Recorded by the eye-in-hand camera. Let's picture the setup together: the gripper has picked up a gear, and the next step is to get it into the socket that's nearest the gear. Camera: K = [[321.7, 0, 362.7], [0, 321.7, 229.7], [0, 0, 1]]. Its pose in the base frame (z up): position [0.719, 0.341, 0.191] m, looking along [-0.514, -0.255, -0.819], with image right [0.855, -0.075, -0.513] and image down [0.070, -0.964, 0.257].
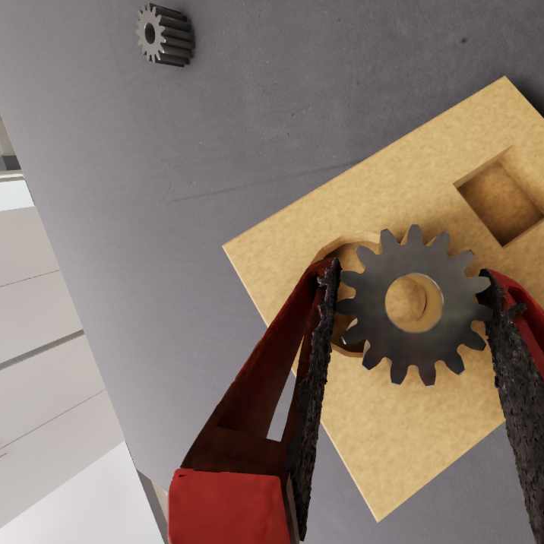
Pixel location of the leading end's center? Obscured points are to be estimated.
(404, 299)

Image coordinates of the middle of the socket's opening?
(363, 292)

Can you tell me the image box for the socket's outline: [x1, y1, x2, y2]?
[301, 231, 425, 357]

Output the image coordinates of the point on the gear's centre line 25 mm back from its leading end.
(413, 302)

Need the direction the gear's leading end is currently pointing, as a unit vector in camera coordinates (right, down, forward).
[0.02, 0.19, 0.98]

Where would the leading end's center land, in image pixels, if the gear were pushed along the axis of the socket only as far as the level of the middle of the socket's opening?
(402, 300)

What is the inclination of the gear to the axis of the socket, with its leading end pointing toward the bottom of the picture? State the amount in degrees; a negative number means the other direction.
-4

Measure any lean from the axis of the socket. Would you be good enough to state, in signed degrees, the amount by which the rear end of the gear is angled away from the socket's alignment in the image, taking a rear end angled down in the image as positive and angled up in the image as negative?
+4°

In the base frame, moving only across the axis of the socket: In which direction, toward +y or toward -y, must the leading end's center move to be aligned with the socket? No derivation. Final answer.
+y

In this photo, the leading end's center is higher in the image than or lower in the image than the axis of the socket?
Lower

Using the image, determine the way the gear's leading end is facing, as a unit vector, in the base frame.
[-0.47, -0.43, -0.77]

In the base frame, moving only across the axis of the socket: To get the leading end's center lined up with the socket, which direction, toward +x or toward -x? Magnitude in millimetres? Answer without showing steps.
-x, 12.4 mm

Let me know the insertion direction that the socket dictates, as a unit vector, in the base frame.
[-0.48, -0.49, -0.72]
